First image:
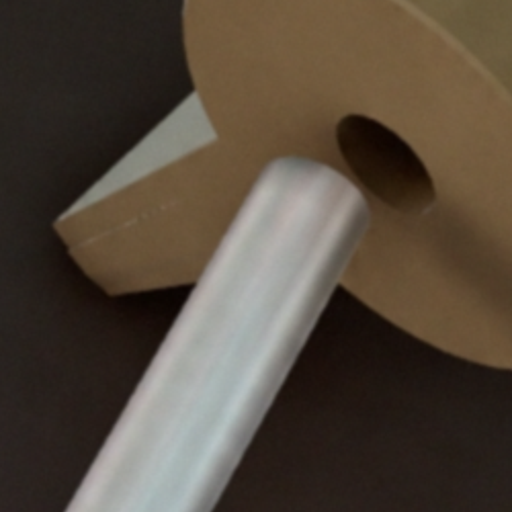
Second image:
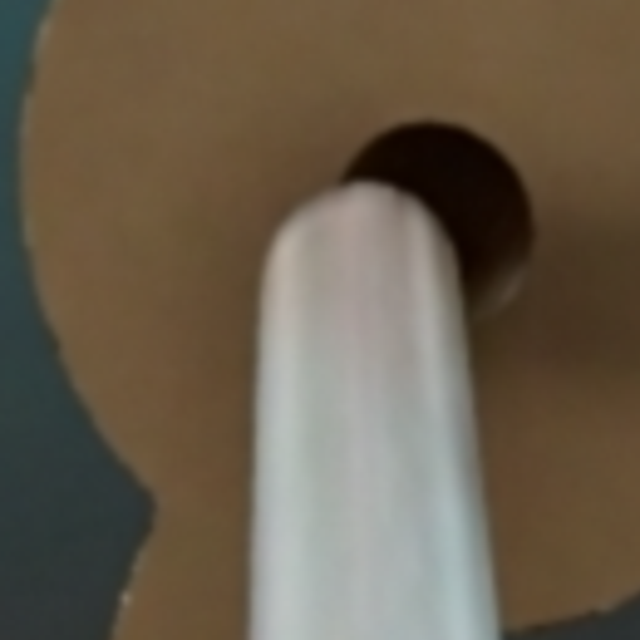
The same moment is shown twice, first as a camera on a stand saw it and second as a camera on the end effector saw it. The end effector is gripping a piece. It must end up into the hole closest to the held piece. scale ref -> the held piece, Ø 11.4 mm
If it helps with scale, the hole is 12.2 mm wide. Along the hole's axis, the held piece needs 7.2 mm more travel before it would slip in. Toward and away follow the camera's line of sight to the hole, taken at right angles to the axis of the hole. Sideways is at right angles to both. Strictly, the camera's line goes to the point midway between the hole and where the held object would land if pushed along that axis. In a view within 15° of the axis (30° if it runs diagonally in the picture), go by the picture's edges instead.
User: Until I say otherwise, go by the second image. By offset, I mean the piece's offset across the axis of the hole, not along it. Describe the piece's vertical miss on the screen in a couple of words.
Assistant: Too far down
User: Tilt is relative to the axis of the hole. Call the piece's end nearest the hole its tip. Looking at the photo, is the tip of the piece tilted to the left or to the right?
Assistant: To the left.
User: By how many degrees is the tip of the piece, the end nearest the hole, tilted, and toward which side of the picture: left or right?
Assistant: 15° to the left
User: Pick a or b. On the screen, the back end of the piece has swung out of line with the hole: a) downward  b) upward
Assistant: b
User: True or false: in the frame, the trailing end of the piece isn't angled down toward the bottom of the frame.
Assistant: True
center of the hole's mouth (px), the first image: (385, 165)
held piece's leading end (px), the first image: (315, 198)
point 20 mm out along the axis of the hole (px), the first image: (250, 297)
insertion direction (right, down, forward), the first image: [0.62, -0.63, 0.47]
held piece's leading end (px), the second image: (359, 286)
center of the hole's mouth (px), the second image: (432, 228)
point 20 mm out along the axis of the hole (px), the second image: (348, 365)
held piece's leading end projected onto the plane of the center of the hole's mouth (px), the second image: (389, 238)
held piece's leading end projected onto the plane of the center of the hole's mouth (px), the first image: (363, 151)
